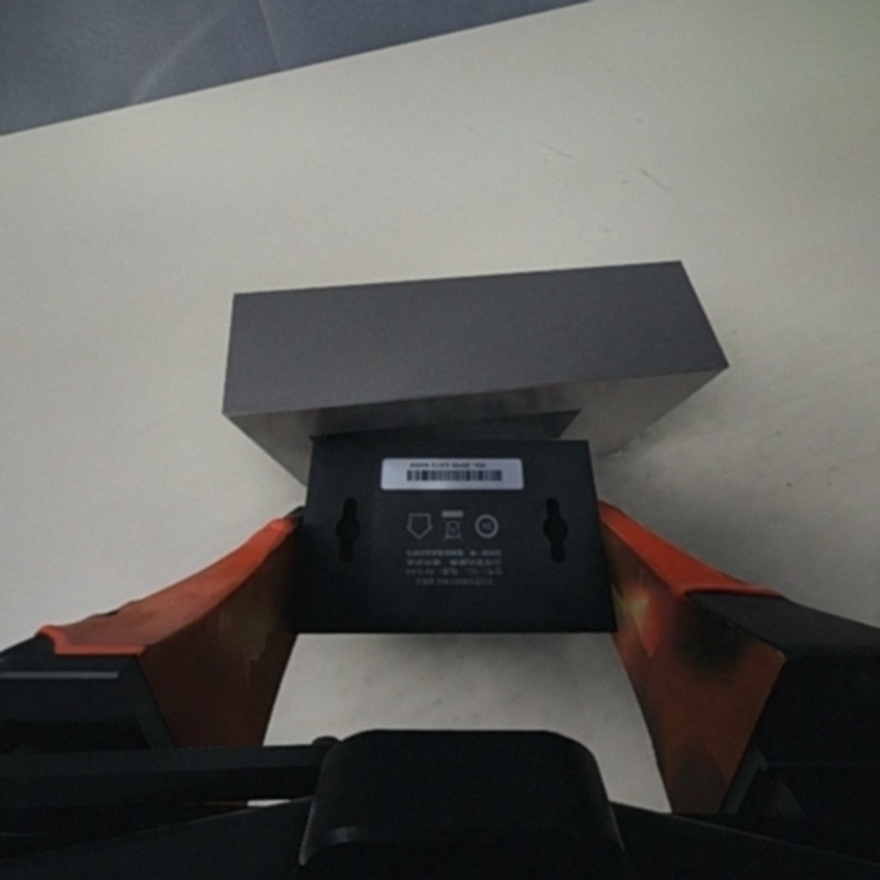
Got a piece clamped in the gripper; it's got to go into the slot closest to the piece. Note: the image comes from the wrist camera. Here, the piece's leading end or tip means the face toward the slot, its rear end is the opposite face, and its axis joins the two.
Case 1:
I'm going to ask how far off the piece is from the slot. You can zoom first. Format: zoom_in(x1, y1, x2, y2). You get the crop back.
zoom_in(160, 300, 670, 810)
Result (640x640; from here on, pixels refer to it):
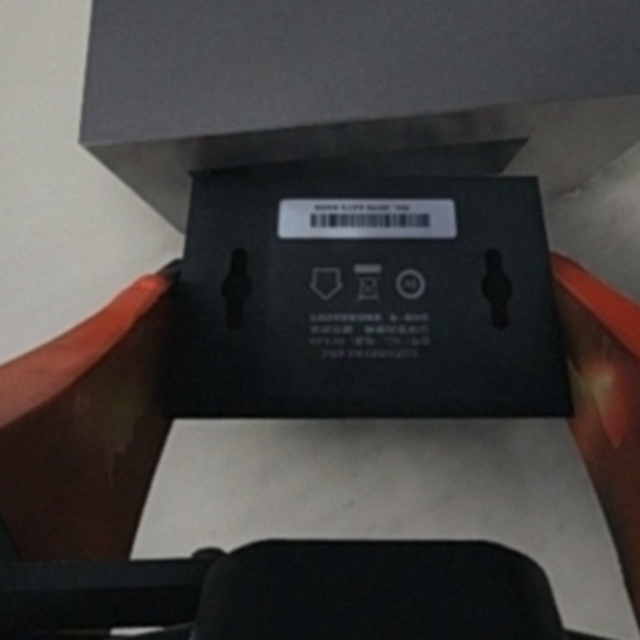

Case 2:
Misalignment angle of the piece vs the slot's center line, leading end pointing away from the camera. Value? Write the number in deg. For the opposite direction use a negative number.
0.6

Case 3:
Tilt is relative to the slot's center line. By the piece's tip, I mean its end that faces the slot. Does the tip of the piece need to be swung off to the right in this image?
No.

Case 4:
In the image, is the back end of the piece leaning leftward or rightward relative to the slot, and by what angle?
Leftward, 6.7°

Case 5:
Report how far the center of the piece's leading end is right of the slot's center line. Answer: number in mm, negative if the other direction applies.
0

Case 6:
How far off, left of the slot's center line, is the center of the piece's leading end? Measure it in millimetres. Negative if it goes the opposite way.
0
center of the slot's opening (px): (360, 172)
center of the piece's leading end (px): (364, 192)
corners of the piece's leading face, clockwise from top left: (193, 175), (537, 176), (508, 206), (216, 206)
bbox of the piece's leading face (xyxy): [193, 175, 537, 206]
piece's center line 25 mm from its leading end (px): (365, 290)
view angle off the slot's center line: 68.0°
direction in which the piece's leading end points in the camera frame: [0.00, -0.93, 0.38]
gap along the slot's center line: 5 mm
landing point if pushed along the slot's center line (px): (361, 174)
